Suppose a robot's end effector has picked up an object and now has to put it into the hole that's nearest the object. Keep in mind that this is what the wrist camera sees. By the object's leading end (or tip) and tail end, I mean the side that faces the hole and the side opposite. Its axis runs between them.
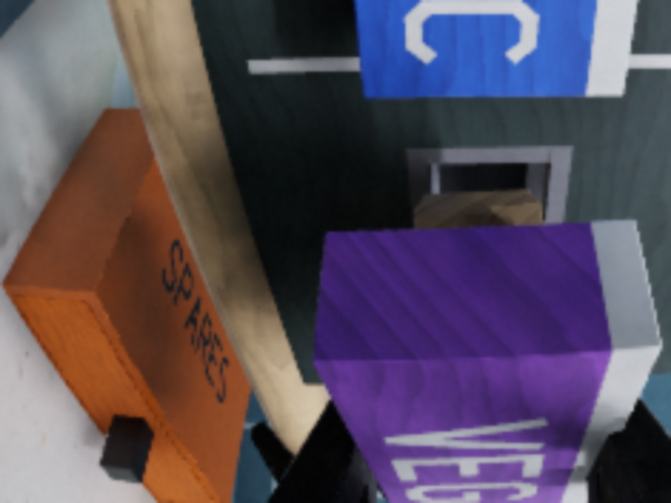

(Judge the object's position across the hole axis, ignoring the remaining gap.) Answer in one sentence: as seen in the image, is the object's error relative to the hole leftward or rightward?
Its error is leftward.

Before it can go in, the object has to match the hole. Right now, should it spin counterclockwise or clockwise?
clockwise

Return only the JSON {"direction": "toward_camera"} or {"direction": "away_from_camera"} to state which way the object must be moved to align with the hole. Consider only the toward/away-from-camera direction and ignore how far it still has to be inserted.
{"direction": "away_from_camera"}

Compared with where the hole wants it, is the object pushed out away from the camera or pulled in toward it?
Pulled in

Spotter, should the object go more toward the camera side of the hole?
No

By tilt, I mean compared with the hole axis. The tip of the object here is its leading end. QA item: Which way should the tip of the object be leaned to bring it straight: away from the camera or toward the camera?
The tip should be leaned 6.9° away from the camera.

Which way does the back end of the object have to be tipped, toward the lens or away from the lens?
Toward the lens

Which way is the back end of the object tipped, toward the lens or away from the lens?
Away from the lens
